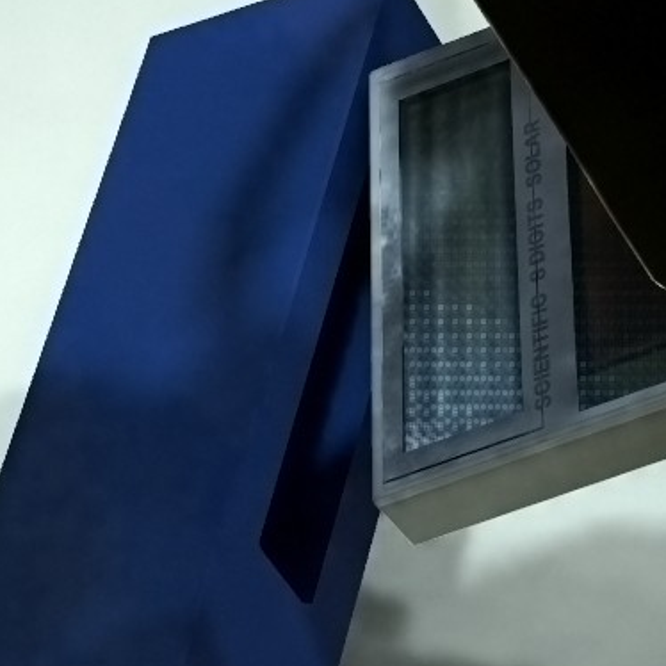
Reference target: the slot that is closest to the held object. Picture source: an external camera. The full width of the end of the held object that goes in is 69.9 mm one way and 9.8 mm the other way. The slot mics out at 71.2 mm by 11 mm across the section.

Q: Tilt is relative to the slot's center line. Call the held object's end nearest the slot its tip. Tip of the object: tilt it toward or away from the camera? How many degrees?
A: Away, 9°
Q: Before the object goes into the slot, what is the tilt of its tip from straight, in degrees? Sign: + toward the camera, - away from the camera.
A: +9°
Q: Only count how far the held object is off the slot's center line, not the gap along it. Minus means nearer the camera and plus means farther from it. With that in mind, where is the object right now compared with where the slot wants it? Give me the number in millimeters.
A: +2 mm
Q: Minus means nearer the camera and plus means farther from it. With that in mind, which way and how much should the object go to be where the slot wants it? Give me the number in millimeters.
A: -2 mm
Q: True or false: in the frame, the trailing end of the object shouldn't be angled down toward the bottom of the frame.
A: False
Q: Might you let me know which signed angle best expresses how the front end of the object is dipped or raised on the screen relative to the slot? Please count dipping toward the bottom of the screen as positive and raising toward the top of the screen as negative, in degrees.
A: +4°
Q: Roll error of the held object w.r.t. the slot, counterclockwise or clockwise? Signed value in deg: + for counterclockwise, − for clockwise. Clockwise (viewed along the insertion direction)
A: +6
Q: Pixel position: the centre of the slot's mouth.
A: (346, 357)
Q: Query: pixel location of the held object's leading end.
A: (387, 305)
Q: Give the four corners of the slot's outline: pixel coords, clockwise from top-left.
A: (382, 118), (427, 188), (308, 616), (258, 544)
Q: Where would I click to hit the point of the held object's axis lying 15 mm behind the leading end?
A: (511, 259)
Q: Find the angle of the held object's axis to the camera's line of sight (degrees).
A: 73
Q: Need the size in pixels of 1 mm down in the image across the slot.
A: 9.1
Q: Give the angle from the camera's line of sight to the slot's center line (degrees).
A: 64
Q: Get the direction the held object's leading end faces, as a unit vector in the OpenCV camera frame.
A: [-0.88, 0.33, 0.34]
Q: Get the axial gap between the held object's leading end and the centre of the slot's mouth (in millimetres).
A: 5
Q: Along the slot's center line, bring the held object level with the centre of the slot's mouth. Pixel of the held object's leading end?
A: (344, 317)
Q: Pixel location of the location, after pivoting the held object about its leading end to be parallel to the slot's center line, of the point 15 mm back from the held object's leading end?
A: (507, 270)
